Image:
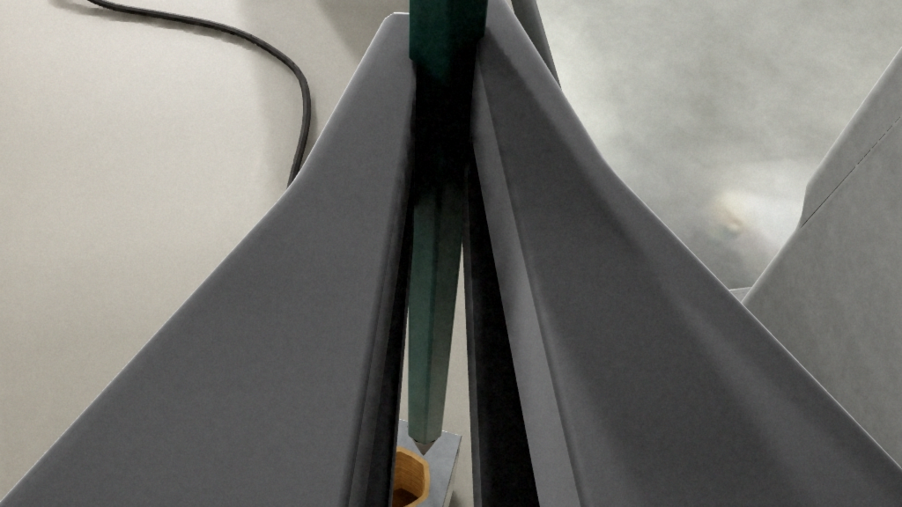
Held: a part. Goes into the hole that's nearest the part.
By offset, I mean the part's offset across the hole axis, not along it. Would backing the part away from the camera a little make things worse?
Yes

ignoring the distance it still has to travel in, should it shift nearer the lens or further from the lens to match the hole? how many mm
nearer the lens, 4.2 mm

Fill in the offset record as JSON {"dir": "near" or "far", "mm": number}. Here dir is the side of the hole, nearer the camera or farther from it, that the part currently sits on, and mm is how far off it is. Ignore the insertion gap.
{"dir": "far", "mm": 4.2}

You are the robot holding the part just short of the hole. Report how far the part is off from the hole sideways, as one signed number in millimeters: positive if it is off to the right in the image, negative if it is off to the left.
+5.5 mm
